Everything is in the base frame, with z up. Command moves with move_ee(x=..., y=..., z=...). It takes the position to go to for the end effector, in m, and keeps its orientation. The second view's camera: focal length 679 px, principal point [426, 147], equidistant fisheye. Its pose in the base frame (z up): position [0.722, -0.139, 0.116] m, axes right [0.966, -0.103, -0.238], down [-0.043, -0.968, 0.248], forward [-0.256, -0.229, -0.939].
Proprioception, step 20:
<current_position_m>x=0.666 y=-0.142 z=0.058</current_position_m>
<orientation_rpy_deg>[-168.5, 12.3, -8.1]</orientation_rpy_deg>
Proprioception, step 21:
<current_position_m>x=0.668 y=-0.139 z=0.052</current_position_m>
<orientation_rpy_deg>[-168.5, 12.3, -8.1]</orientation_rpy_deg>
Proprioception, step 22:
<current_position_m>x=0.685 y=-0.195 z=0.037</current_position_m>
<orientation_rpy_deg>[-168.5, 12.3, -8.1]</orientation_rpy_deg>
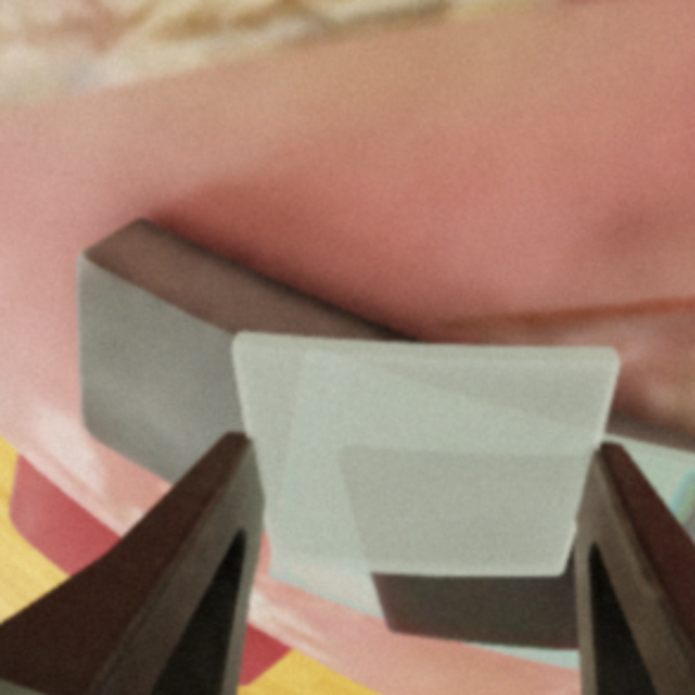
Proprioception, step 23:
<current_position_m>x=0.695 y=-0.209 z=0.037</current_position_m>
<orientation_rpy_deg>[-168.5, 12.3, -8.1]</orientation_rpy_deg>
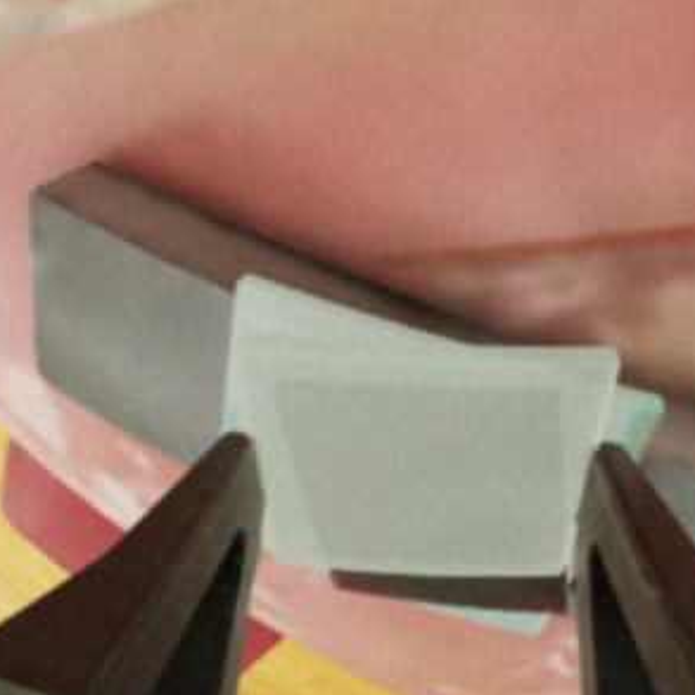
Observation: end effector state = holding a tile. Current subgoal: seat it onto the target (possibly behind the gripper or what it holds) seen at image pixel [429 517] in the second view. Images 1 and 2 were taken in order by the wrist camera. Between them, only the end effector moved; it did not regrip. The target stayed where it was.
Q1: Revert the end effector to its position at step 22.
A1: move_ee(x=0.685, y=-0.195, z=0.037)
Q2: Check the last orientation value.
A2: [-168.5, 12.3, -8.1]
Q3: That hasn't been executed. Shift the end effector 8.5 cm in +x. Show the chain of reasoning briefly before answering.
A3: Now at x=0.695 y=-0.209 z=0.037
Move by x=0.085 y=0.000 z=0.000
x: 0.695 + 0.085 = 0.780
y: -0.209 + 0.000 = -0.209
z: 0.037 + 0.000 = 0.037
Answer: move_ee(x=0.780, y=-0.209, z=0.037)
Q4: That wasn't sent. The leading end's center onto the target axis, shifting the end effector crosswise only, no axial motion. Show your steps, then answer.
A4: Now at x=0.695 y=-0.209 z=0.037
Move by x=-0.003 y=-0.019 z=0.000
x: 0.695 - 0.003 = 0.692
y: -0.209 - 0.019 = -0.228
z: 0.037 + 0.000 = 0.037
Answer: move_ee(x=0.692, y=-0.228, z=0.037)
